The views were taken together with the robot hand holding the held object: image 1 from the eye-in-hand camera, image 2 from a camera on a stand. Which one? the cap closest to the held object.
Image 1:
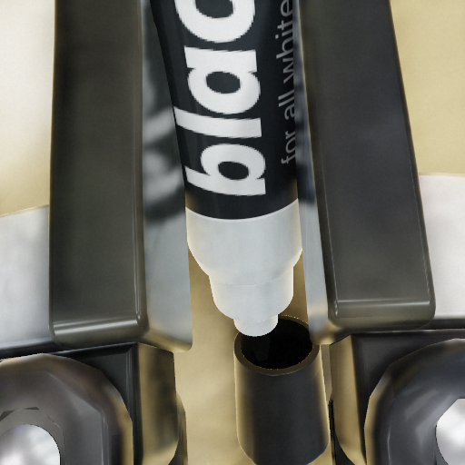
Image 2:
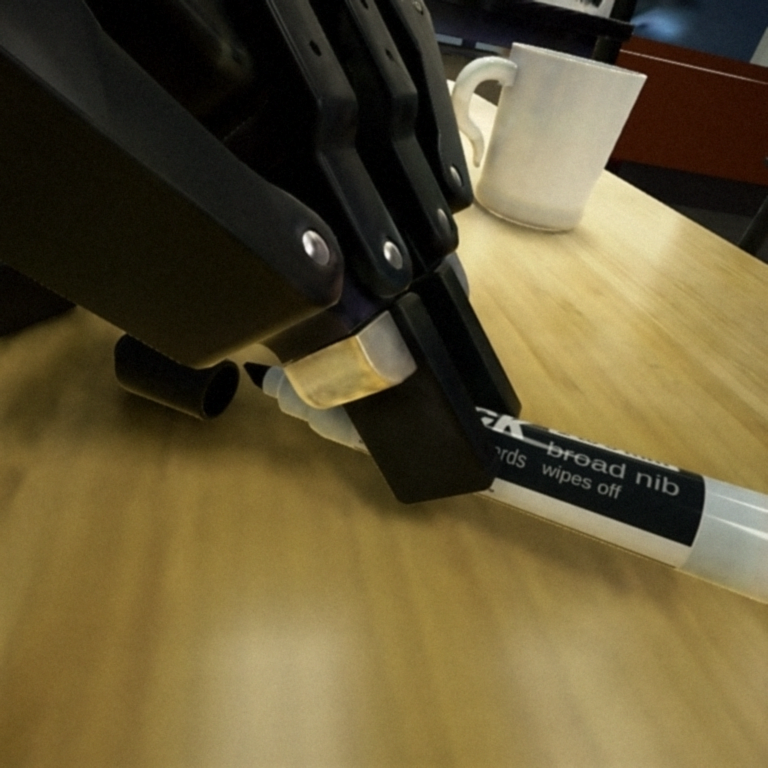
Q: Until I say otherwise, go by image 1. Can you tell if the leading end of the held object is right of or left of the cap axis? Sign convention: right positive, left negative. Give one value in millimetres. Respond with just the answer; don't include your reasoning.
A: -2.8
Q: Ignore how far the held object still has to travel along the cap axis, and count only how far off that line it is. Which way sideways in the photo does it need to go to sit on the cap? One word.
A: right
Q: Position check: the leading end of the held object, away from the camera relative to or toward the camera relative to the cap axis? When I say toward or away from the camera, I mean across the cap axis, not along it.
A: Toward
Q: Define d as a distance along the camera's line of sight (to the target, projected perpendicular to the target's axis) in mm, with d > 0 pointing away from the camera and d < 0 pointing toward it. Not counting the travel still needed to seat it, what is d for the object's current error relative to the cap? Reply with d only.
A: -7.4
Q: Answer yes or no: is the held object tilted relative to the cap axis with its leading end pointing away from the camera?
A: Yes
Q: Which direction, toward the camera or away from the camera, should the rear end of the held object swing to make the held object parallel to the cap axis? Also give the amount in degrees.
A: Away, 6.1°
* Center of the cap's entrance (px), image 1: (276, 342)
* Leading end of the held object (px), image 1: (260, 353)
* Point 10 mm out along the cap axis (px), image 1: (273, 297)
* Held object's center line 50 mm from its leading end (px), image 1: (227, 41)
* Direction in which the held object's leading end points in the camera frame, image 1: [0.10, 0.80, 0.59]
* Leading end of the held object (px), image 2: (245, 368)
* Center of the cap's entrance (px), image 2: (220, 391)
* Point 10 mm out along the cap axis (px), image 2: (255, 408)
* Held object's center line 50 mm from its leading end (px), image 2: (447, 437)
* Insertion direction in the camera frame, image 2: [-0.89, -0.38, 0.23]
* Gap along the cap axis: 4.6 mm
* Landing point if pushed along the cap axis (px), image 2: (229, 361)
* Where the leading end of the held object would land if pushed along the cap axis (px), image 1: (262, 373)
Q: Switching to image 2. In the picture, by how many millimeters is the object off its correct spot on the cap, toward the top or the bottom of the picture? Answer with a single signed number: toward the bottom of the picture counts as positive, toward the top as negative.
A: -7.4 mm
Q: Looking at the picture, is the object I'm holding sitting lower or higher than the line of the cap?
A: higher
